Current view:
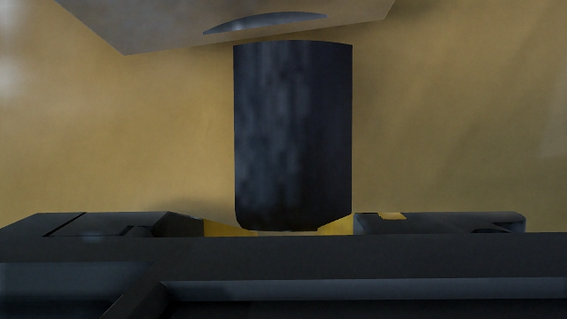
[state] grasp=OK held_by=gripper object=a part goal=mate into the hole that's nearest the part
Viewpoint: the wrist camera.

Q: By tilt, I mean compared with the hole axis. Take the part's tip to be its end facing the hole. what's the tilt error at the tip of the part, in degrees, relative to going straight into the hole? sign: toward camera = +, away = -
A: +7°
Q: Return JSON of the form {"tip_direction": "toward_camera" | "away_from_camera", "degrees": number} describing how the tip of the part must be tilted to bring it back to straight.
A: {"tip_direction": "away_from_camera", "degrees": 7}
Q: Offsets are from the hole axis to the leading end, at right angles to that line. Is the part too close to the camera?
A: No.
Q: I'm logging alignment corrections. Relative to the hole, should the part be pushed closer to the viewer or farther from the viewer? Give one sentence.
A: It should be pushed closer to the viewer.
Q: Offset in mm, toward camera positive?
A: -5.4 mm
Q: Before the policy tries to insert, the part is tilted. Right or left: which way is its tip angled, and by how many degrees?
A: Right, 8 degrees
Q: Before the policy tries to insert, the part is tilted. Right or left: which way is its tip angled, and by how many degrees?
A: Right, 8 degrees
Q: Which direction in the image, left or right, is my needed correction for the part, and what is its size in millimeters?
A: Left, 7.3 mm
